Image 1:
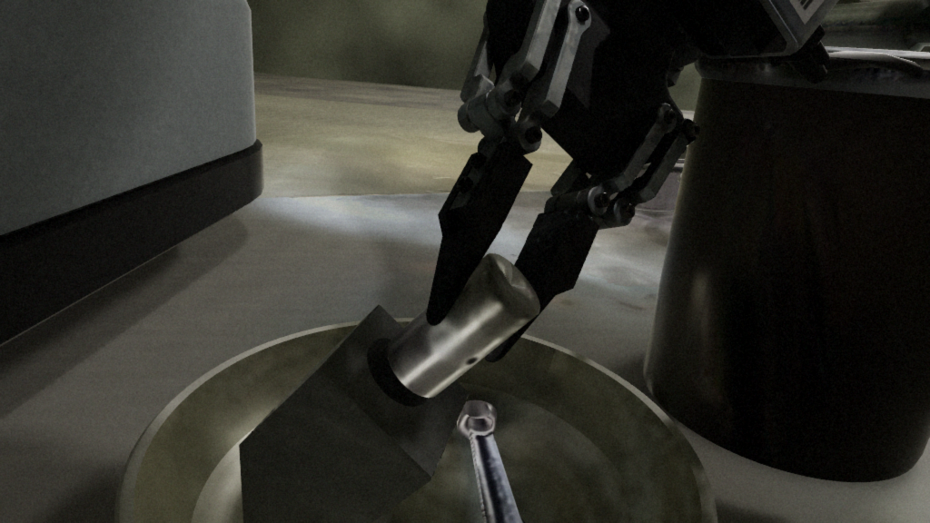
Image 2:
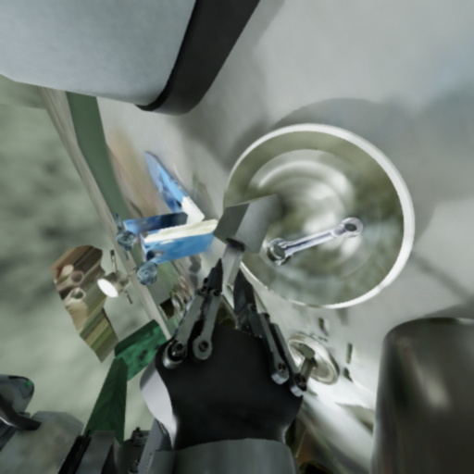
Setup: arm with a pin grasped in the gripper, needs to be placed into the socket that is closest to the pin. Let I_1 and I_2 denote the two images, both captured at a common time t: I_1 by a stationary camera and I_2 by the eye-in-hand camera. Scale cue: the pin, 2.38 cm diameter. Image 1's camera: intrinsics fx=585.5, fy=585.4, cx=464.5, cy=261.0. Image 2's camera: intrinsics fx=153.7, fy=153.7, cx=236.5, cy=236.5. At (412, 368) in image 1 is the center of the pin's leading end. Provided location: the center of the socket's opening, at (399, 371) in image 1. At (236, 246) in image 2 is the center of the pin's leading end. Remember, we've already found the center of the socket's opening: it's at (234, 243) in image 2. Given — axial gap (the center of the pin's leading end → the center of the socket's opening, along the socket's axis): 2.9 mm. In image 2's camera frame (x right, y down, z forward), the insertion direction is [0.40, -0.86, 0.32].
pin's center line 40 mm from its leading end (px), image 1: (499, 295)
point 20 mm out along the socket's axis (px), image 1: (438, 337)
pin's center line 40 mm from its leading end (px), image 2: (225, 277)
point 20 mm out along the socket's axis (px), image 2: (228, 257)
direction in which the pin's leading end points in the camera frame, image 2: [0.33, -0.87, 0.36]
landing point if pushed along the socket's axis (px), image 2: (237, 244)
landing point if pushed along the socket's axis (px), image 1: (407, 372)

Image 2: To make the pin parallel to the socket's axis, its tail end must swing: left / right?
left

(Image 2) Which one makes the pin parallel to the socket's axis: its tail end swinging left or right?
left

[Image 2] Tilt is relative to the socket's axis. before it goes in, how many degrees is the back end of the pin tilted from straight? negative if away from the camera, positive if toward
+2.8°

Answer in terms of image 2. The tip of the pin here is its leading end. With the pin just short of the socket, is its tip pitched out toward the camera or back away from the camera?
Back away from the camera

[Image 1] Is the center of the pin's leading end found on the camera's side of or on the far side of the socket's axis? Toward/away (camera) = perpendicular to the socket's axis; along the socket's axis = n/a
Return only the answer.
far side
